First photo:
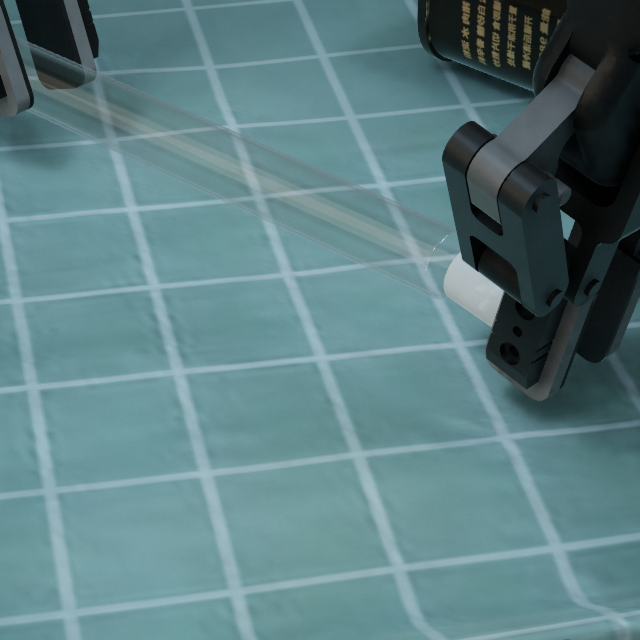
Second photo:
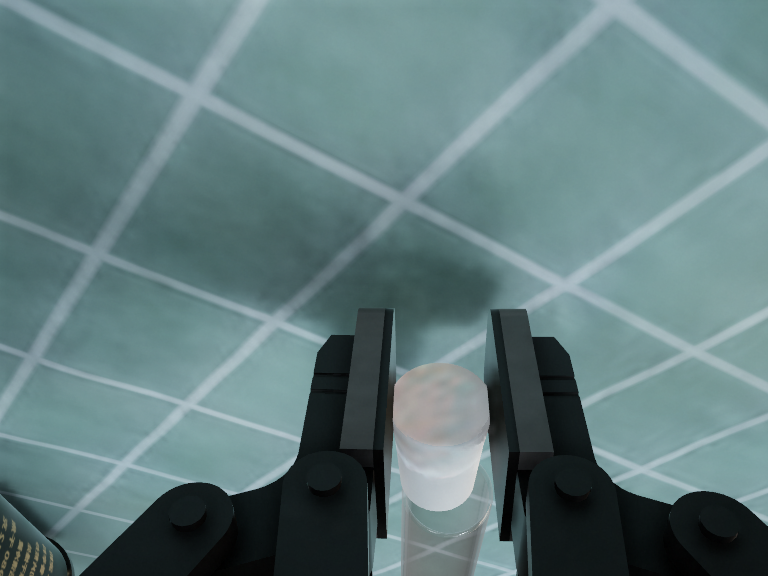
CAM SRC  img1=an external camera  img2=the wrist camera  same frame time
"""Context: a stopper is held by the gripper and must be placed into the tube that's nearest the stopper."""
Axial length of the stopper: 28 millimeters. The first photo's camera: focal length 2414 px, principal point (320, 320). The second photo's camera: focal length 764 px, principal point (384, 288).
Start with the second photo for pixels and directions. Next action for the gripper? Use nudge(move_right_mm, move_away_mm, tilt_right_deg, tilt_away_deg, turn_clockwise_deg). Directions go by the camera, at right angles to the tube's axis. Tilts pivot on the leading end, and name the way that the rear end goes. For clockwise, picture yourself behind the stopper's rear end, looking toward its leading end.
nudge(2.5, -1.5, 2, -7, 0)
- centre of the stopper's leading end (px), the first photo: (461, 270)
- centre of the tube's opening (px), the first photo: (449, 265)
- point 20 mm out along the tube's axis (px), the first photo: (507, 291)
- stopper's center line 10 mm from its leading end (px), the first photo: (489, 287)
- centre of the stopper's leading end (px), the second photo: (437, 479)
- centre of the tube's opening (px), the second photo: (447, 491)
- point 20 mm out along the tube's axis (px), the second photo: (452, 451)
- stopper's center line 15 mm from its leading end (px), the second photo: (439, 440)
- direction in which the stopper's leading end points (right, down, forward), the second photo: [0.02, 0.70, 0.71]
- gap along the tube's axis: 2 mm
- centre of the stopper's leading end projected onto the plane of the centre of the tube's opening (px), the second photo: (436, 483)
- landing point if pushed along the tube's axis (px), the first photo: (455, 267)
